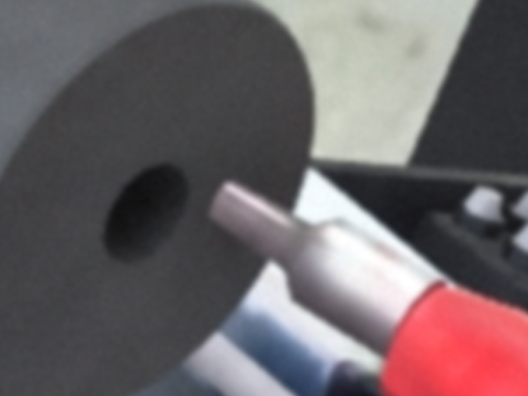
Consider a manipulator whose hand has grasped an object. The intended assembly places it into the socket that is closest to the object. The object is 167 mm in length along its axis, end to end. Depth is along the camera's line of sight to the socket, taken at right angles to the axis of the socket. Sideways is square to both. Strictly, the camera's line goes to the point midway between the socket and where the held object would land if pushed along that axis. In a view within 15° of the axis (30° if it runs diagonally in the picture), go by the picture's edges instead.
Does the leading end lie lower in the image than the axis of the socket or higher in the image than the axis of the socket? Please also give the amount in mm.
higher, 3.7 mm
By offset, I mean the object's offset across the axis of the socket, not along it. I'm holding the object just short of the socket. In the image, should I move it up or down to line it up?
down
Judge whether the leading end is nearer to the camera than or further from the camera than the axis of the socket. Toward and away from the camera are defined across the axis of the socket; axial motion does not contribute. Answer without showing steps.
further
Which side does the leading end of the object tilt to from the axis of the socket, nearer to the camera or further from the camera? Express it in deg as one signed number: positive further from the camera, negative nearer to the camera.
-10
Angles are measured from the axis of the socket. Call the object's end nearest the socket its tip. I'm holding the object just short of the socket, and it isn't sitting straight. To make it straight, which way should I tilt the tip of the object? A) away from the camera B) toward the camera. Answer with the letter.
A
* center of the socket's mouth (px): (146, 213)
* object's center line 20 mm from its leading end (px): (462, 342)
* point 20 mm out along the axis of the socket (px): (350, 359)
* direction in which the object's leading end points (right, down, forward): [-0.80, -0.48, 0.36]
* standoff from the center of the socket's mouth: 3.5 mm
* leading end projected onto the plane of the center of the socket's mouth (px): (188, 176)
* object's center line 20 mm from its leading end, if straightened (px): (430, 346)
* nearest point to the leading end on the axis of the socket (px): (180, 238)
